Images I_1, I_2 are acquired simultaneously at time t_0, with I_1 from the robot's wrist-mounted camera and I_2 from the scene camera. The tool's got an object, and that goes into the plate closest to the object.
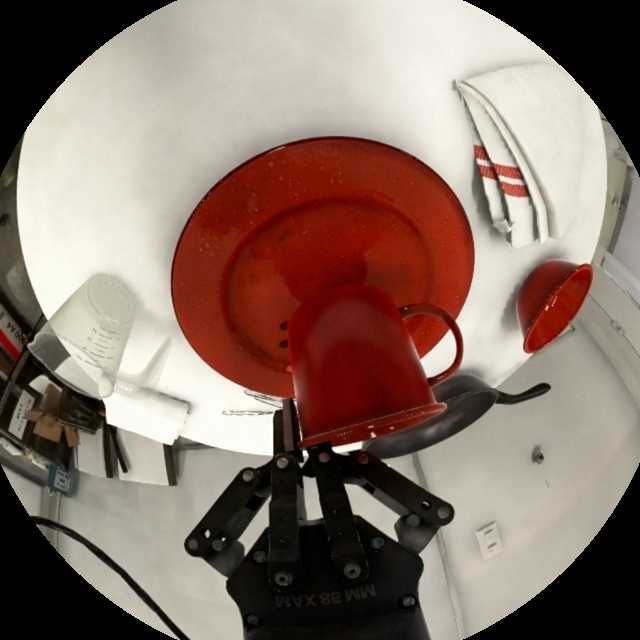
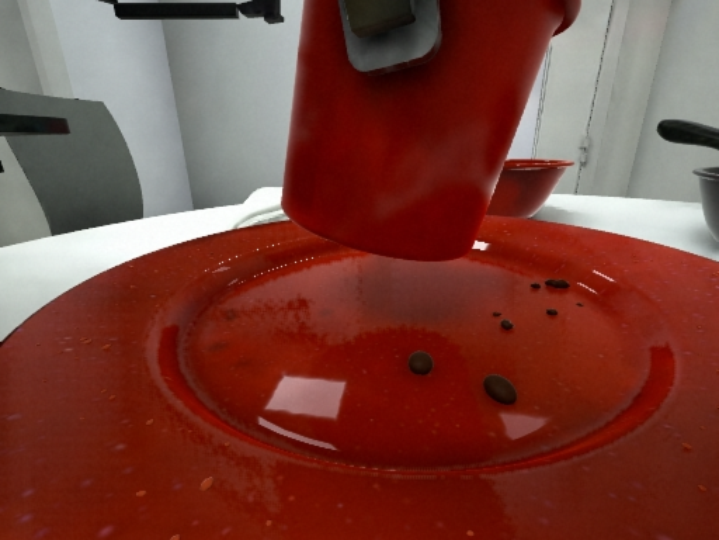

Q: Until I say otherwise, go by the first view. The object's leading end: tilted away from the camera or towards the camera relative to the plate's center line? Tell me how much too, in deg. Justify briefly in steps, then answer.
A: Leading end at (342, 321)
50 mm back along its center line: (360, 386)
If it were straight, that would be at (360, 379)
The difference has a component of 9.2 px away from the camera
At about 0.8 px/mm, that's 9.2 / 0.8 = 11.5 mm
Its rear end leans asin(11.5 / 50) = 13° that way, so its leading end points towards the camera
Final answer: towards, 13°
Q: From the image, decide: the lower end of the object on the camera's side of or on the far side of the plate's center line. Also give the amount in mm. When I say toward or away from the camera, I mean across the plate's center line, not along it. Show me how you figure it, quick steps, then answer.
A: The first view: leading end at (342, 321), plate at (337, 305)
The second view: leading end at (376, 224), plate at (378, 267)
Let g be the gap along the axis, d the offset away from the first view's camera, and s the offset to the right in the first view
s ≈ -0.4 mm
In the first view it looks 11.7 mm out along the axis: 0.66 g + 0.75 d = 11.7
In the second view it looks 17.8 mm out along the axis: 0.94 g - 0.03 d + 0.33 s = 17.8
Solving: g = 19.0 mm, d = -1.2 mm
Final answer: camera's side, 1.2 mm
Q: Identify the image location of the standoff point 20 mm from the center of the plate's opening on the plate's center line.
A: (343, 323)
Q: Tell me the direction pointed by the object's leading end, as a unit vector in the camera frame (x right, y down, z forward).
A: [-0.19, -0.82, 0.55]
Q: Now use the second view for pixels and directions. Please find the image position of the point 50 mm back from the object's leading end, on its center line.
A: (407, 95)
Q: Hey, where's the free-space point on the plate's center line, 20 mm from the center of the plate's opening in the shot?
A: (379, 222)
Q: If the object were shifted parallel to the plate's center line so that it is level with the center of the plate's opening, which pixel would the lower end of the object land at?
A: (376, 267)
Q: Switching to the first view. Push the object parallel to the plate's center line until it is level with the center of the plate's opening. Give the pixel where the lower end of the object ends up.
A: (336, 304)
